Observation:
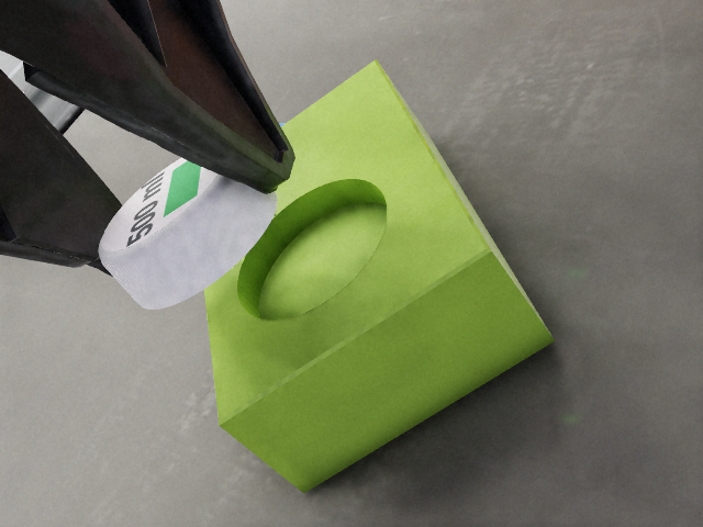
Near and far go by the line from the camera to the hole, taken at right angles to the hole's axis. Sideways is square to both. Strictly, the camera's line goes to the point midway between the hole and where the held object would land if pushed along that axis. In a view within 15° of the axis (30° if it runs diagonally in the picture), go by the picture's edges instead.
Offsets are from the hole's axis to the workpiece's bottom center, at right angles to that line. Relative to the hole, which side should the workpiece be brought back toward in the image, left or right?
Right

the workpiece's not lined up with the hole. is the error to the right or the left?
to the left

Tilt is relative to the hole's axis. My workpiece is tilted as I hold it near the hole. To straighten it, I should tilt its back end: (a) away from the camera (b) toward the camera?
b

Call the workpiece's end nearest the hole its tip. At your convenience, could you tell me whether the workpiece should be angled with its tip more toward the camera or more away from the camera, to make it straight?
Away

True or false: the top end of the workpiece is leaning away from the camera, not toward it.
True
